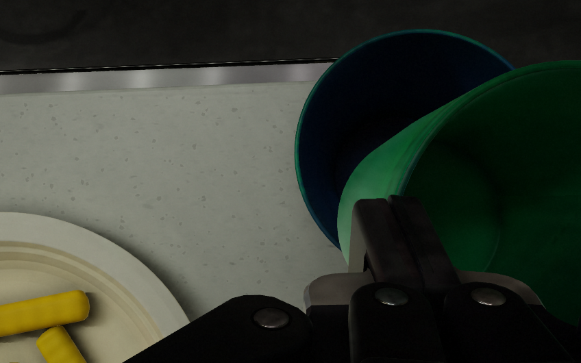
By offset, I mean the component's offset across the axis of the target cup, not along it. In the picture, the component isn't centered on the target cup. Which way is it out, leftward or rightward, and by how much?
Leftward, 2 mm

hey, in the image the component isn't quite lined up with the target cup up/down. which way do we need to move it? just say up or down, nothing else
up

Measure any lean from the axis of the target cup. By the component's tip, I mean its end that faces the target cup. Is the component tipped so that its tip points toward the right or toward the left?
Its tip points toward the left.

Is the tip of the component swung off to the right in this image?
No.

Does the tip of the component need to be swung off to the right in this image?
Yes.

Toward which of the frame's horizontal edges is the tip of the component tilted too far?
Toward the top edge

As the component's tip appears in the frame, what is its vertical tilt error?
Tip tilted up
